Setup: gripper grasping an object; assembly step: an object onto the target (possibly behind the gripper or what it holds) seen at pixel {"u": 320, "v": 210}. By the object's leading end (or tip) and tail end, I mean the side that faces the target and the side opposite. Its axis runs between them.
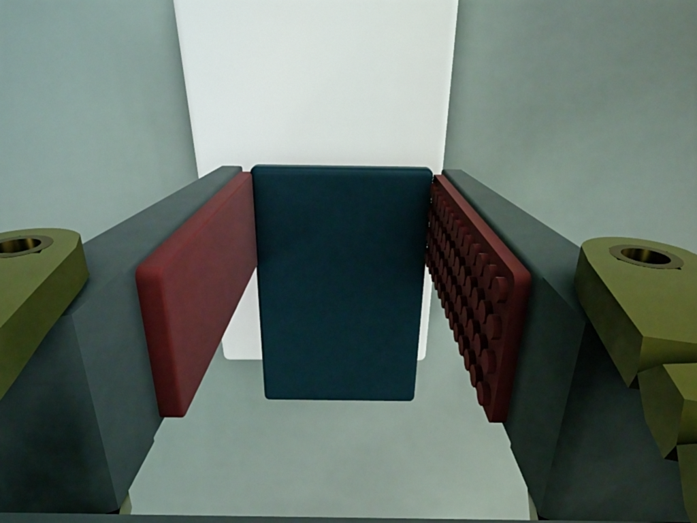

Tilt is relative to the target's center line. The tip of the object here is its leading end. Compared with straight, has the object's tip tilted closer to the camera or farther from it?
Farther from the camera.
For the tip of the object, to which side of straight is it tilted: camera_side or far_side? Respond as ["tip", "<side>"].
["tip", "far_side"]
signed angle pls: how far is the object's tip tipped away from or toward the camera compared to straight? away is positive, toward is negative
+3.8°
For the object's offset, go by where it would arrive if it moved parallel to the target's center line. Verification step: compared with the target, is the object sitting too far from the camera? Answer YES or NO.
YES
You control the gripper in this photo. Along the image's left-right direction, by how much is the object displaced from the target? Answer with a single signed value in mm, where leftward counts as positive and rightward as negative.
-7.3 mm
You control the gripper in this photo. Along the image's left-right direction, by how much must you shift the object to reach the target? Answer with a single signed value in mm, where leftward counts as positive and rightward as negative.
+7.3 mm
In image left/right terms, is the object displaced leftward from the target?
No
